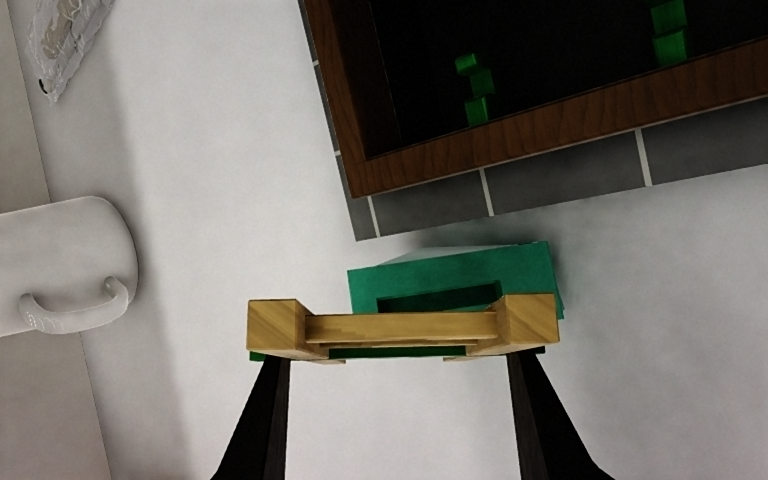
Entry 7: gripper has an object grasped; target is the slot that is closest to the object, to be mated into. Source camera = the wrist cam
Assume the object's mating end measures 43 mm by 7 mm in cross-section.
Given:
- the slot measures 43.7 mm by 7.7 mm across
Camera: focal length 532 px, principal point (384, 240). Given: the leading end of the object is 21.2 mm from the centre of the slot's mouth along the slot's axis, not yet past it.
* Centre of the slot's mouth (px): (440, 299)
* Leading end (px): (394, 351)
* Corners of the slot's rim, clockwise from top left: (376, 298), (500, 279), (504, 301), (379, 320)
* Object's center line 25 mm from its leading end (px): (395, 346)
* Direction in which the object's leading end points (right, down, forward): [0.01, 0.25, 0.97]
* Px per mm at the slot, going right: 2.9
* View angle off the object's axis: 3 degrees
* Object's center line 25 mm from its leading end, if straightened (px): (394, 351)
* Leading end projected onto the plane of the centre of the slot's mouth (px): (393, 351)
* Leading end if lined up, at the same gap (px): (446, 293)
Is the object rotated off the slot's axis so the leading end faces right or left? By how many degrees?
0 degrees
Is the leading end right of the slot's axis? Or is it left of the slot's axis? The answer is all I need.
Left
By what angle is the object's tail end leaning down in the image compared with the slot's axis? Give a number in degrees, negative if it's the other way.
-3
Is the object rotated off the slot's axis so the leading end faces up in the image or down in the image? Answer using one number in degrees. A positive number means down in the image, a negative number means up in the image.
3
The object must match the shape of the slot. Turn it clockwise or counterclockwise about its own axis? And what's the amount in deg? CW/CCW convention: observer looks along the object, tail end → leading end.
7 degrees counterclockwise
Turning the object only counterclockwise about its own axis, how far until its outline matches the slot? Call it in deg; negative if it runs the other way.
7
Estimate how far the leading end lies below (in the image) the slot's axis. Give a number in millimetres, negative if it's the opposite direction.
17.4
